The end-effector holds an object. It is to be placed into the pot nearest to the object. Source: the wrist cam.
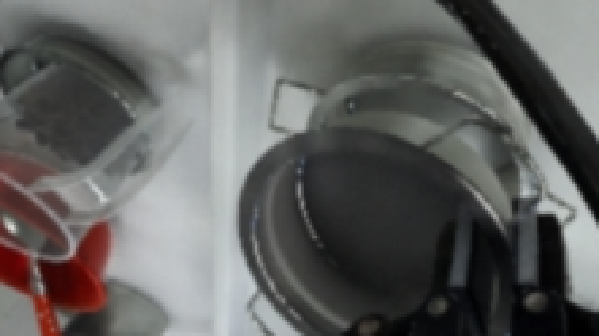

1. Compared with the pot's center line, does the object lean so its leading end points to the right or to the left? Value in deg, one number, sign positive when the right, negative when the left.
6
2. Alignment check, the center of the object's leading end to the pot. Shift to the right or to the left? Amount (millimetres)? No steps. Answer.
Left, 0.2 mm
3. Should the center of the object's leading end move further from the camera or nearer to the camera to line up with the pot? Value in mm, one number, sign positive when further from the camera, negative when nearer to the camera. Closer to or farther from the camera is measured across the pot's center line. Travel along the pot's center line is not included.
8.9
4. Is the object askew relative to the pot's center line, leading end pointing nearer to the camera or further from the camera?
Further
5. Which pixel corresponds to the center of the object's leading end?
[399, 213]
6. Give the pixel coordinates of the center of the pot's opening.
[415, 170]
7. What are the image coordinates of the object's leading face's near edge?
[438, 122]
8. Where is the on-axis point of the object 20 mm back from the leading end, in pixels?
[379, 246]
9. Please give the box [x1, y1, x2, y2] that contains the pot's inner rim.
[318, 90, 520, 235]
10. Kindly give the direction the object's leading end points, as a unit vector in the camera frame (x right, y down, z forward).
[0.32, -0.41, 0.86]
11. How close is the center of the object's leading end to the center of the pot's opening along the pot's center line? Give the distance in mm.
28.8 mm
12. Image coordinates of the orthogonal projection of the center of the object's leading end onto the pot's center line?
[393, 225]
